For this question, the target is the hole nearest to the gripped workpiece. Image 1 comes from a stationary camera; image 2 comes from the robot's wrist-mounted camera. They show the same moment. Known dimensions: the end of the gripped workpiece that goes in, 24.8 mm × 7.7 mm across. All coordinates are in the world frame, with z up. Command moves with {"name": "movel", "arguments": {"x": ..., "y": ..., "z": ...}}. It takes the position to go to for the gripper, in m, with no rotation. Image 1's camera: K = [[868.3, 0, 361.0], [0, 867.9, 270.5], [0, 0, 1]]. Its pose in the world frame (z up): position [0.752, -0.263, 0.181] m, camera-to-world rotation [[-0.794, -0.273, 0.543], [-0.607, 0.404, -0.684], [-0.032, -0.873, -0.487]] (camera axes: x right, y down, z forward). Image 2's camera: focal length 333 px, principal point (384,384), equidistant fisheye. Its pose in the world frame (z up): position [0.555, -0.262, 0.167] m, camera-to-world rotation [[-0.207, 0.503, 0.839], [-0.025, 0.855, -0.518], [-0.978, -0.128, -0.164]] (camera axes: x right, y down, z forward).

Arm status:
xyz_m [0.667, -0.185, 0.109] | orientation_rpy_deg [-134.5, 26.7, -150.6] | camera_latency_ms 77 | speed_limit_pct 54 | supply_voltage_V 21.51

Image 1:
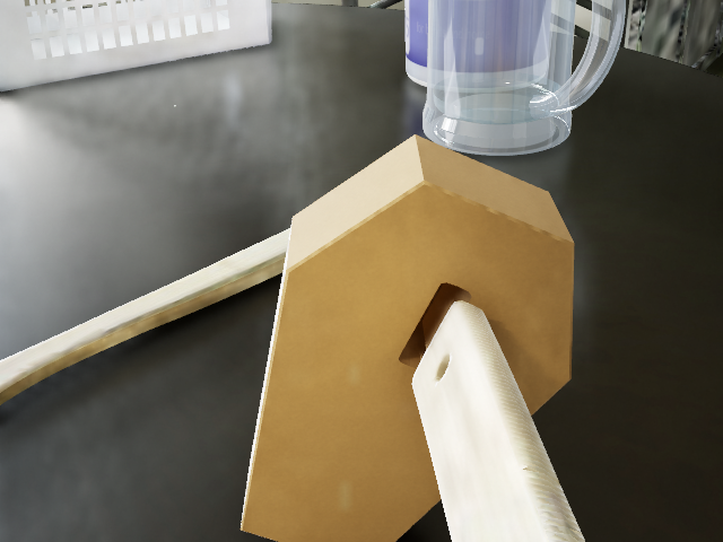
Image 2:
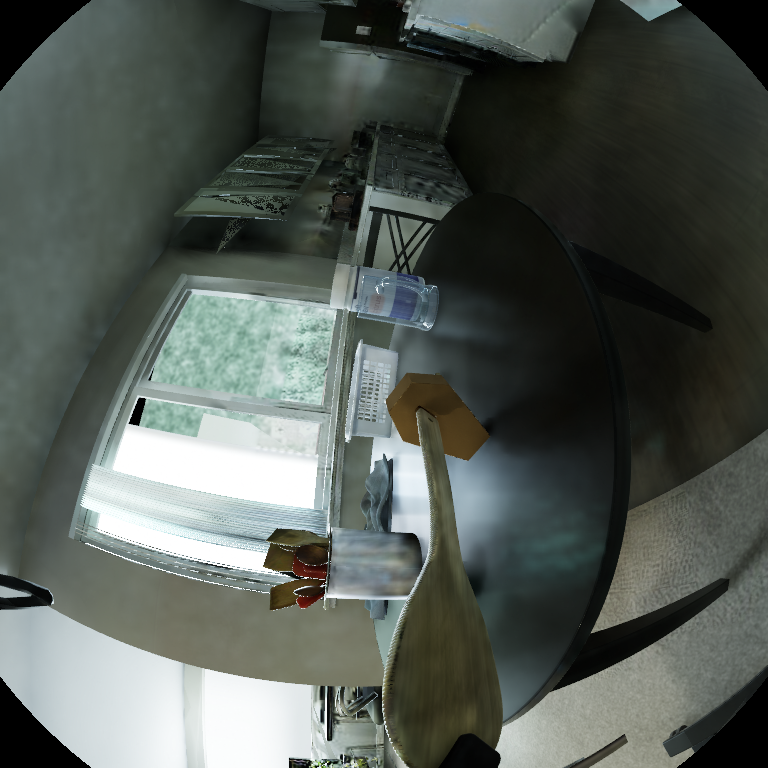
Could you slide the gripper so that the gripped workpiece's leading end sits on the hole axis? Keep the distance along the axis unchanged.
{"name": "movel", "arguments": {"x": 0.668, "y": -0.184, "z": 0.108}}
